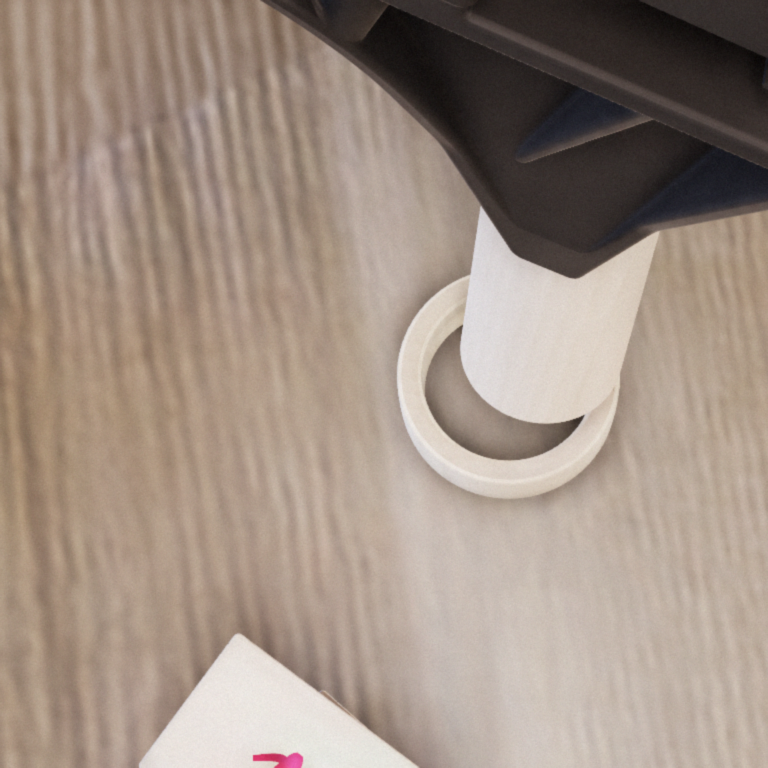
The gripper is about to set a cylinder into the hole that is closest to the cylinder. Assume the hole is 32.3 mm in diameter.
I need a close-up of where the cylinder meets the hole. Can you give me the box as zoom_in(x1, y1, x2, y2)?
zoom_in(290, 140, 750, 600)
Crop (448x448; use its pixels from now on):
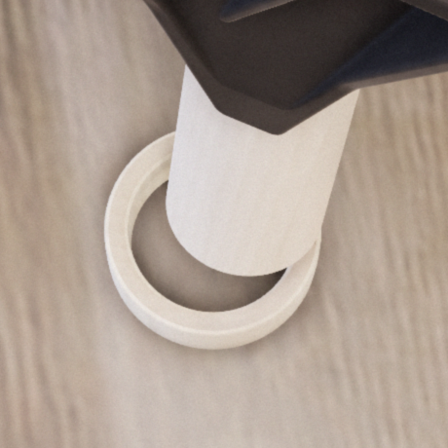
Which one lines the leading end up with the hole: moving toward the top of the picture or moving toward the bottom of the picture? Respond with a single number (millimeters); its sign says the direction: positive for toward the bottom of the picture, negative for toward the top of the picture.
2
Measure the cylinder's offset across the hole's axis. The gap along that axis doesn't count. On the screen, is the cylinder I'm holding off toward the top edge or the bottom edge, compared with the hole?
top
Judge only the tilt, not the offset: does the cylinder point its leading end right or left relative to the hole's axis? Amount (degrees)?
5° left
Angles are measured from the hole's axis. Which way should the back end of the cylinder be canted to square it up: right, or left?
It should be canted left.
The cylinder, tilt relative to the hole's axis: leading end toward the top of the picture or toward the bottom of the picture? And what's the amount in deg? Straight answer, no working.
15° down
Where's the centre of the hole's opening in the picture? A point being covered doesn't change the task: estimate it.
[212, 228]
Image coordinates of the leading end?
[244, 206]
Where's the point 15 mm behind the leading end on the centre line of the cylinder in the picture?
[253, 166]
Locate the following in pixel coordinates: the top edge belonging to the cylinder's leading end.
[241, 138]
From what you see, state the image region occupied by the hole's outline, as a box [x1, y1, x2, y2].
[127, 145, 298, 312]
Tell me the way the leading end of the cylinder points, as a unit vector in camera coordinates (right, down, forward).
[-0.05, 0.48, 0.88]
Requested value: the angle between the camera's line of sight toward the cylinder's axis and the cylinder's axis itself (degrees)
30
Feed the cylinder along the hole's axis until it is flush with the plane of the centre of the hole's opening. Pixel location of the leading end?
[243, 218]
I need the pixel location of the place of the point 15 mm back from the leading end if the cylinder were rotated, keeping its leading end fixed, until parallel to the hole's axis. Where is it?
[246, 185]
